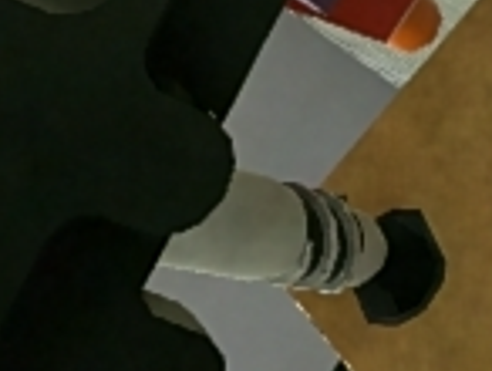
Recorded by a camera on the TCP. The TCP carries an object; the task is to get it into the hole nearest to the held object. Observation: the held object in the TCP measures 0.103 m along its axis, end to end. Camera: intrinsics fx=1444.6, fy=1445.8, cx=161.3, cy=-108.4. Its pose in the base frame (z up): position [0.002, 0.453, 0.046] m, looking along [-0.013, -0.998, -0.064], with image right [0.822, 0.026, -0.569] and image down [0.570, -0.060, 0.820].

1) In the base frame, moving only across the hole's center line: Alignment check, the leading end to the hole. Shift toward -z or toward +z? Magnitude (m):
0.0001 m -z

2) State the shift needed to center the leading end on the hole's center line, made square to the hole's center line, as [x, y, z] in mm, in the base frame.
[0.1, 0.2, -0.1]

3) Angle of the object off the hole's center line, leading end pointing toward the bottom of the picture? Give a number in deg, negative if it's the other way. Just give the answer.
-13

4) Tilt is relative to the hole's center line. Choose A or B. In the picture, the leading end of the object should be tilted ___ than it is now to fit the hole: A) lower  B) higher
A

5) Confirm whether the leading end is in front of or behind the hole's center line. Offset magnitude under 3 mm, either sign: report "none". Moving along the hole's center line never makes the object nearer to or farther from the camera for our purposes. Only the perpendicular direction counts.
none
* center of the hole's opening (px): (394, 266)
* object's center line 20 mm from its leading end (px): (278, 232)
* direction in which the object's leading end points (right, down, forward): [0.73, 0.29, 0.62]
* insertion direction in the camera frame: [0.64, 0.49, 0.59]
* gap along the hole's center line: 0.0065 m
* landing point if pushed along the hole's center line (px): (393, 265)
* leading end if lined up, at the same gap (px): (370, 251)
